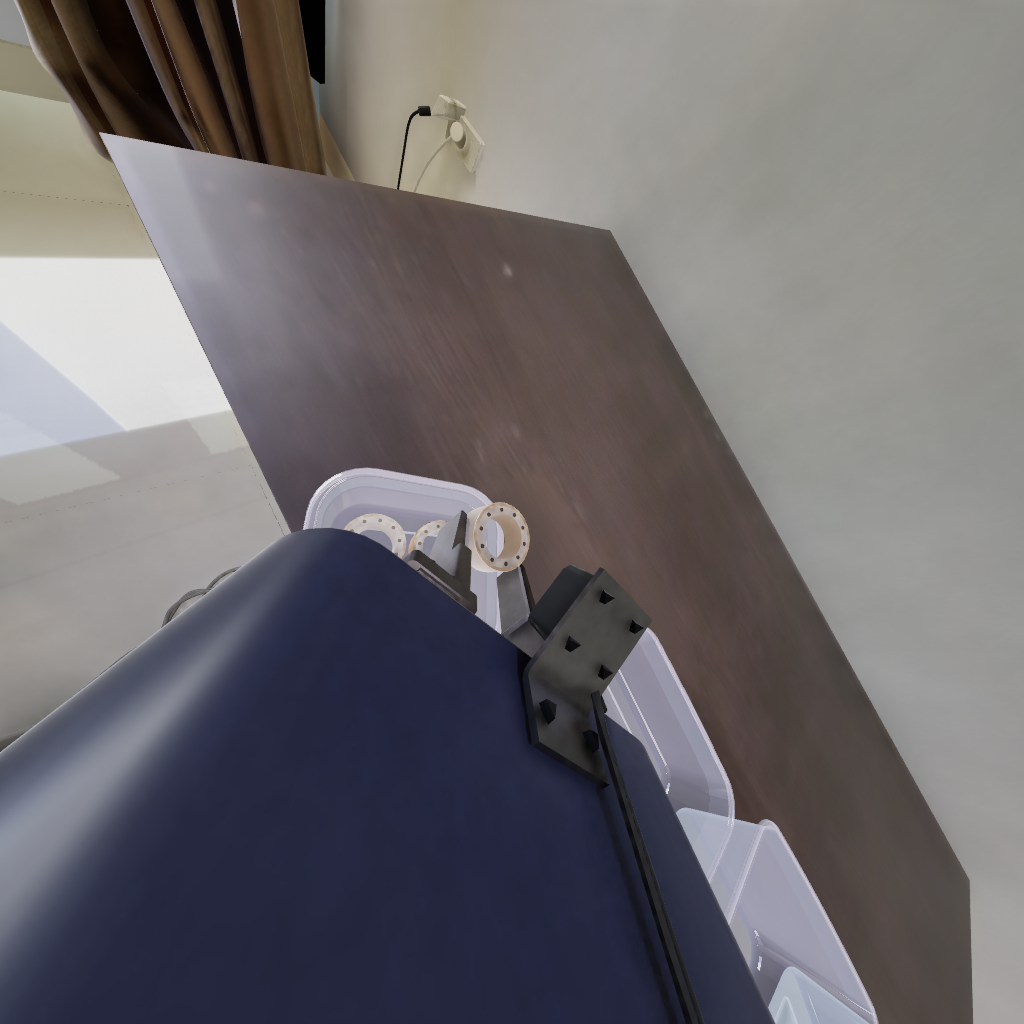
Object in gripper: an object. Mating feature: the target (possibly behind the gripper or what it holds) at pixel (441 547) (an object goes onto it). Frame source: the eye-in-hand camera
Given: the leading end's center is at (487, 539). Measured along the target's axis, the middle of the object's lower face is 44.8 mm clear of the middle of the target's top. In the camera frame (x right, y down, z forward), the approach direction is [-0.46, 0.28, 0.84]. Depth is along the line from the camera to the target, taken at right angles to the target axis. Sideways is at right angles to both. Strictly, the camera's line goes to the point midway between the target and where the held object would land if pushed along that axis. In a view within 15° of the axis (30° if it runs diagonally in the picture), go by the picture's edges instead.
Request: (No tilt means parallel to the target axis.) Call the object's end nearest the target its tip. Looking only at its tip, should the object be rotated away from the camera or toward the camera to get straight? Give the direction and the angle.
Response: Away from the camera, 5°
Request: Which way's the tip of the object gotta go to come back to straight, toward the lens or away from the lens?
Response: Away
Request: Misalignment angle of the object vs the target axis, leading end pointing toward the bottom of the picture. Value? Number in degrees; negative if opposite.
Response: -10
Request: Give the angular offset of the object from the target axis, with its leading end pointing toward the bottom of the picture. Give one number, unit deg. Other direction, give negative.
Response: -10
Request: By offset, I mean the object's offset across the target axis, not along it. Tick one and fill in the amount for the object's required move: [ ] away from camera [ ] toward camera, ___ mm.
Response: Toward camera, 13 mm
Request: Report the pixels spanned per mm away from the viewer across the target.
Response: 1.3
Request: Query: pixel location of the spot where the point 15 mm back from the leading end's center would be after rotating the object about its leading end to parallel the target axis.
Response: (497, 533)
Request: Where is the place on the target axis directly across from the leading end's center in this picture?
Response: (461, 533)
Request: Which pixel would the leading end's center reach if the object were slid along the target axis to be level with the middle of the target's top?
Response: (463, 551)
